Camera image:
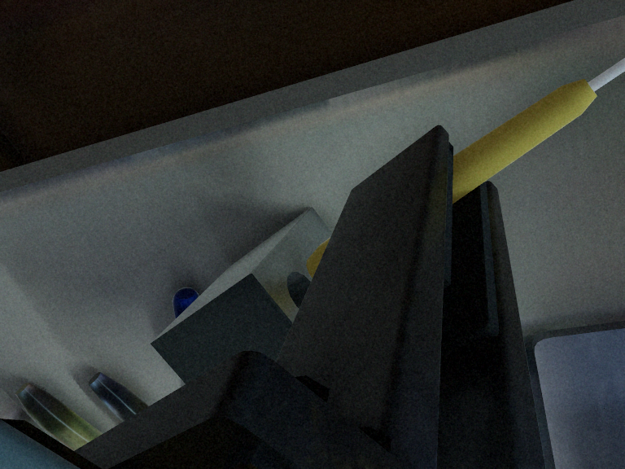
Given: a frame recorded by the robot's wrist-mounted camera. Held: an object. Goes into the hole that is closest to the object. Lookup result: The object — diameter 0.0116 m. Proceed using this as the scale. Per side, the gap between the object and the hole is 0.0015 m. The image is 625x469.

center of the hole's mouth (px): (304, 293)
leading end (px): (313, 273)
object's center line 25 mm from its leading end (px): (375, 231)
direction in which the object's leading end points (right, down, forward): [-0.67, 0.49, 0.55]
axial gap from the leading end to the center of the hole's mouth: 4.2 mm
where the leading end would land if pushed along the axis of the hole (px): (303, 279)
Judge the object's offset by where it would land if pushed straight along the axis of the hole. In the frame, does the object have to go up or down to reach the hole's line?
It has to go down in the frame.
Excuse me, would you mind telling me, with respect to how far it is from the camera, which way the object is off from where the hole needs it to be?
Too far from the camera
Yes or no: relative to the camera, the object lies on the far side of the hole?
Yes
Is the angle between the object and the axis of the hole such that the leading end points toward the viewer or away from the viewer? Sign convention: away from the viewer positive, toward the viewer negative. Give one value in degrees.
7
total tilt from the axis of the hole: 7 deg
